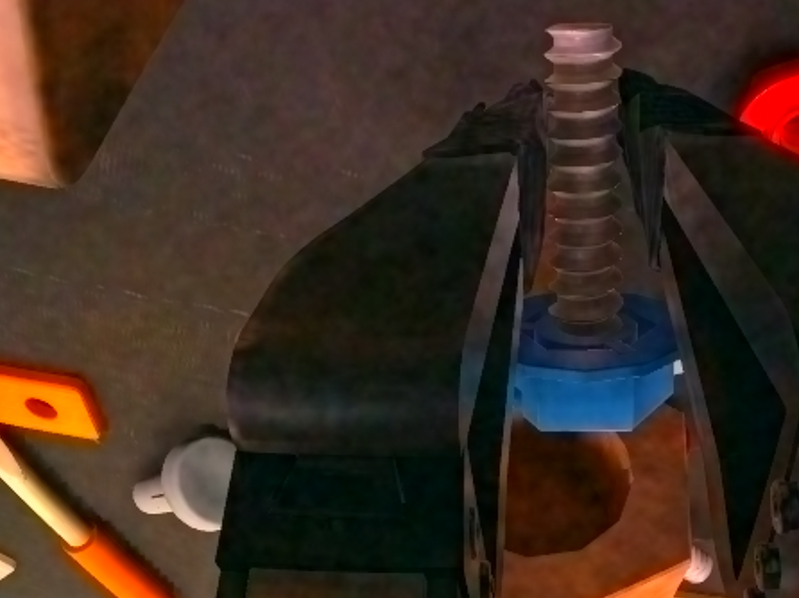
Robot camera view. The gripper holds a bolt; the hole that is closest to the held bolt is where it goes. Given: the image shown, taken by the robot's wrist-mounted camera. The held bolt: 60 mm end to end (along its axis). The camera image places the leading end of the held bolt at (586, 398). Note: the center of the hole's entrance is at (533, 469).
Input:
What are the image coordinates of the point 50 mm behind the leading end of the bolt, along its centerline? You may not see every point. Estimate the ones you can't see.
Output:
(583, 93)

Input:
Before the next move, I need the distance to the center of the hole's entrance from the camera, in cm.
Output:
17.3 cm

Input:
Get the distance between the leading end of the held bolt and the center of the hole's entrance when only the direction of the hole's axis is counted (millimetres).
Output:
21.0 mm

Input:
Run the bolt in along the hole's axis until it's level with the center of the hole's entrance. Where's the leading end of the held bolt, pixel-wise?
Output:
(568, 466)

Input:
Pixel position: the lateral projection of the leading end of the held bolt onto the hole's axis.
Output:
(547, 402)

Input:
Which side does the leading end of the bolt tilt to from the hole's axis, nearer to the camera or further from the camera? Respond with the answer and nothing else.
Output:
Nearer

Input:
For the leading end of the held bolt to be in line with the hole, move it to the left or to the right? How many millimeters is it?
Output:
Left, 6.0 mm

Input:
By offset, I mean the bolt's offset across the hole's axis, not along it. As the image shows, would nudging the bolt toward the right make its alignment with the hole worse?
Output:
Yes

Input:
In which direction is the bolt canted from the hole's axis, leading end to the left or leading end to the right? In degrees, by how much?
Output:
Right, 12°

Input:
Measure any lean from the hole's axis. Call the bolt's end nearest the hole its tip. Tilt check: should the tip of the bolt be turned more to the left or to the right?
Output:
left

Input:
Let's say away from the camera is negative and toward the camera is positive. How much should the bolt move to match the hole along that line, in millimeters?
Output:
+2.4 mm

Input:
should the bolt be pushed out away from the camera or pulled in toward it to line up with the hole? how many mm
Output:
pulled in toward the camera, 2.4 mm
